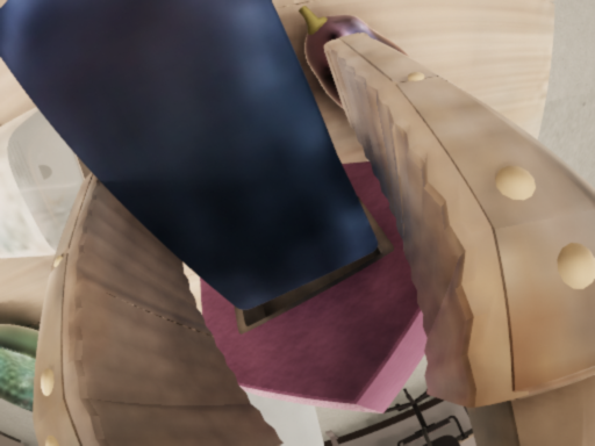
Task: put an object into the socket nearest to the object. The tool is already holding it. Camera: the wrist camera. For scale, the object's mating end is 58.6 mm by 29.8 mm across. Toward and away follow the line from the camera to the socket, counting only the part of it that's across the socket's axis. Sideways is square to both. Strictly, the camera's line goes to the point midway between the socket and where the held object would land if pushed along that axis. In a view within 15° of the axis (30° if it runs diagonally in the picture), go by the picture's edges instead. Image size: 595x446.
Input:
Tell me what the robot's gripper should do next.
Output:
Tilt the object's tail end 4 degrees to the left, pivoting on its leading end. Roll it 2 degrees anticlockwise, as seen from its tail end. Shift the object 1.5 mm to the left and 2.0 mm away from the viewer. Then slide it straight in.

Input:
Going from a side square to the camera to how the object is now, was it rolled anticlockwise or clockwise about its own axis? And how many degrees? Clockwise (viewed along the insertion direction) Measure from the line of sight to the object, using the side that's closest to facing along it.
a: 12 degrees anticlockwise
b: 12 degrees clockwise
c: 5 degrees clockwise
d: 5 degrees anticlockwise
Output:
b
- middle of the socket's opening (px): x=300, y=261
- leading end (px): x=301, y=256
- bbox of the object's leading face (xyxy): [238, 204, 379, 313]
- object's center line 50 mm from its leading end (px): x=235, y=160
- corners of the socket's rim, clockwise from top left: x=235, y=268, x=350, y=200, x=384, y=251, x=245, y=327
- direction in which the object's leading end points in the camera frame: [0.40, 0.64, 0.65]
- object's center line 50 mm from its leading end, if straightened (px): x=226, y=167
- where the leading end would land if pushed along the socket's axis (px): x=305, y=262
